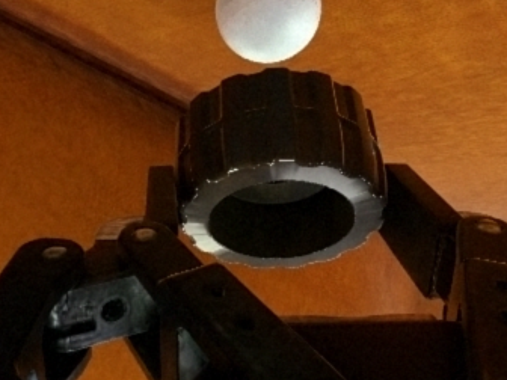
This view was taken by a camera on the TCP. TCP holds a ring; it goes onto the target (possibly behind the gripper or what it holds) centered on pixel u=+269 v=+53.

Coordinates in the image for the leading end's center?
x=272, y=137
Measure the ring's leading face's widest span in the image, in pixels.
199 px
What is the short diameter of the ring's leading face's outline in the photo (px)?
127 px
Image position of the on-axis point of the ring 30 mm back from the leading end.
x=279, y=218
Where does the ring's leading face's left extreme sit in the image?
x=175, y=144
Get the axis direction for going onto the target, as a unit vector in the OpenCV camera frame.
[0.02, -0.90, 0.43]
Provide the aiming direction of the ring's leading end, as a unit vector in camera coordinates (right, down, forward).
[0.03, -0.77, 0.64]
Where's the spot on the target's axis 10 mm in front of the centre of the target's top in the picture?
x=270, y=77
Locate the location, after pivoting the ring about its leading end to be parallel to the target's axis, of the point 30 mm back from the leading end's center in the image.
x=276, y=229
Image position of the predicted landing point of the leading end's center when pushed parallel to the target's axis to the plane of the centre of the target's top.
x=267, y=48
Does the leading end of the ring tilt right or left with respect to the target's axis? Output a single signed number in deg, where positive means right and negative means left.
-2
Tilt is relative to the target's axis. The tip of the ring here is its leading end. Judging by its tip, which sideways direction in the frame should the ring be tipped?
Right
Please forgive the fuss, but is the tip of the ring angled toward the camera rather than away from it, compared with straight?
No
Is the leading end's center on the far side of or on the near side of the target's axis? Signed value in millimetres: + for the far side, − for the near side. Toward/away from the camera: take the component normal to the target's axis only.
-3
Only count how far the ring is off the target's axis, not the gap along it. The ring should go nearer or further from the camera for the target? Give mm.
Further, 3 mm.
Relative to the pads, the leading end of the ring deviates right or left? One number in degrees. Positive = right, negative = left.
+3
